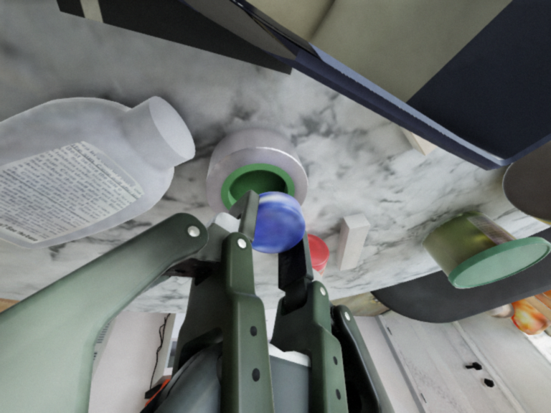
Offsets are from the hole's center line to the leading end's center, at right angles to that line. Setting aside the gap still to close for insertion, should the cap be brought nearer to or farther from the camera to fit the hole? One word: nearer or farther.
nearer
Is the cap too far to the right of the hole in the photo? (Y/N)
Y
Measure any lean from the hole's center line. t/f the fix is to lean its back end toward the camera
false
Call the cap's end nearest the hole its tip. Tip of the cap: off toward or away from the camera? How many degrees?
Away, 9°
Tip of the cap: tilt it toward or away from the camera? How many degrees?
Toward, 9°
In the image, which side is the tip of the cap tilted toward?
Right
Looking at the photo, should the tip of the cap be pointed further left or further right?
It should be pointed further left.
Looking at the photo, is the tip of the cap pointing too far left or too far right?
It's pointing too far right.
